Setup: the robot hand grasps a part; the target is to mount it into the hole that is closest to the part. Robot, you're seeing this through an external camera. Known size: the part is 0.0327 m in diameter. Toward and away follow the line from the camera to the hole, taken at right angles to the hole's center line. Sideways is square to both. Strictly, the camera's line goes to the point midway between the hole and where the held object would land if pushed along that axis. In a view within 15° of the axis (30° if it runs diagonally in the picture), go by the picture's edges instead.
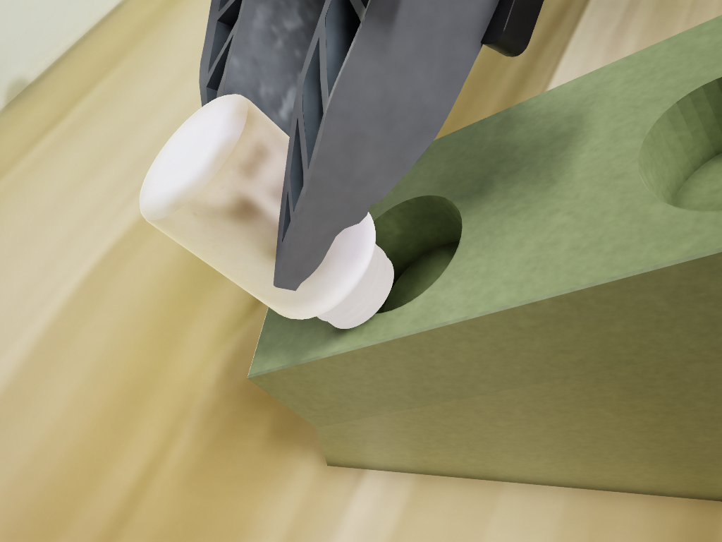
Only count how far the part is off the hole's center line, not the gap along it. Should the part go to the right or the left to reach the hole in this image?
The right
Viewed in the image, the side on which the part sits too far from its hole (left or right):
Left
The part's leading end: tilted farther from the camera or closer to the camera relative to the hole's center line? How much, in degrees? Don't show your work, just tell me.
1° farther
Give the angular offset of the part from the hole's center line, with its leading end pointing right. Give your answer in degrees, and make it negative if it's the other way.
+4
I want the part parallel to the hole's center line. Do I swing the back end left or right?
right
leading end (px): [358, 290]
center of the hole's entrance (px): [398, 252]
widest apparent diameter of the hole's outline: 147 px
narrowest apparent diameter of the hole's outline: 86 px
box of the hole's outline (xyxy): [340, 195, 462, 313]
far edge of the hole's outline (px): [368, 225]
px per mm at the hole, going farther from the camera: 2.3
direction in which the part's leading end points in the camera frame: [0.62, 0.52, 0.59]
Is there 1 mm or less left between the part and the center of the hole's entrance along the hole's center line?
yes
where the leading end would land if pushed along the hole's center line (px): [360, 292]
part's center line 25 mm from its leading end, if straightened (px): [295, 229]
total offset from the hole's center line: 13.8 mm
